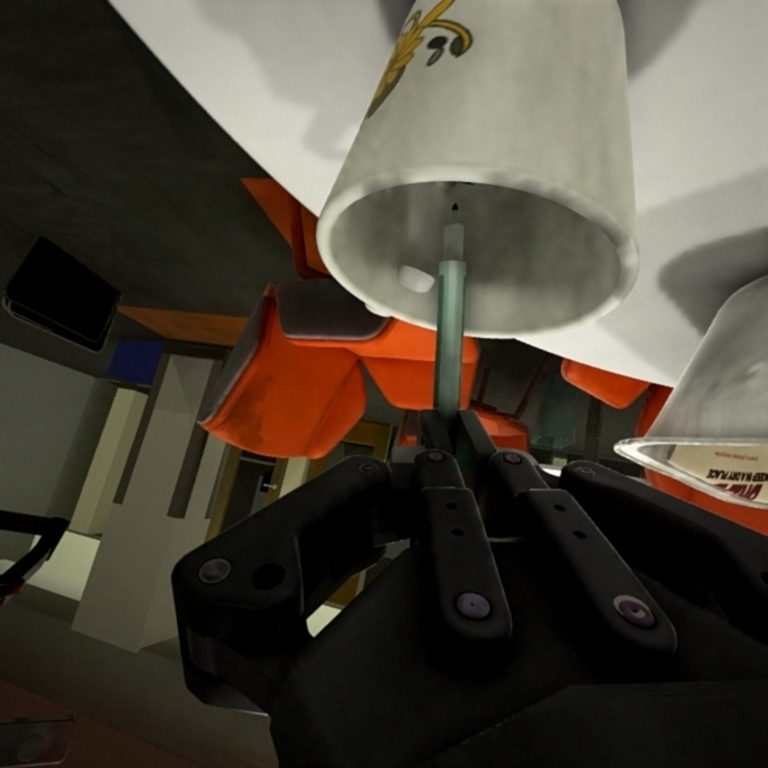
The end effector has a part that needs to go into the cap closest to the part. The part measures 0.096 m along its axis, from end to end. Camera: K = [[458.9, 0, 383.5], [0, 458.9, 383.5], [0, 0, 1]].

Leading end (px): (455, 203)
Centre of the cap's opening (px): (461, 181)
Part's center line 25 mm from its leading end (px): (452, 273)
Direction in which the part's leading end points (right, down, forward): [0.03, -1.00, -0.07]
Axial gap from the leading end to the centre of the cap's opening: 7.1 mm
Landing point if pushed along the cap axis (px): (460, 182)
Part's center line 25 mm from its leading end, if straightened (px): (436, 271)
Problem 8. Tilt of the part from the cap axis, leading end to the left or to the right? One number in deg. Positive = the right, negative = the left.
-13.0
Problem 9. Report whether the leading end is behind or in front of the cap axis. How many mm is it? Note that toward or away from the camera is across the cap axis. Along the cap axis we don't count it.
Hard to tell from this view: somewhere between 6.0 mm in front and 6.0 mm behind. I'd look again from closer, or from another side.
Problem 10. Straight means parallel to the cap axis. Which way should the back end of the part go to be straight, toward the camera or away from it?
Away from the camera, by 13.9°.
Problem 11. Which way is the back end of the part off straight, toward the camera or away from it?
Toward the camera, by 13.9°.
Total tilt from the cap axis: 18.9°
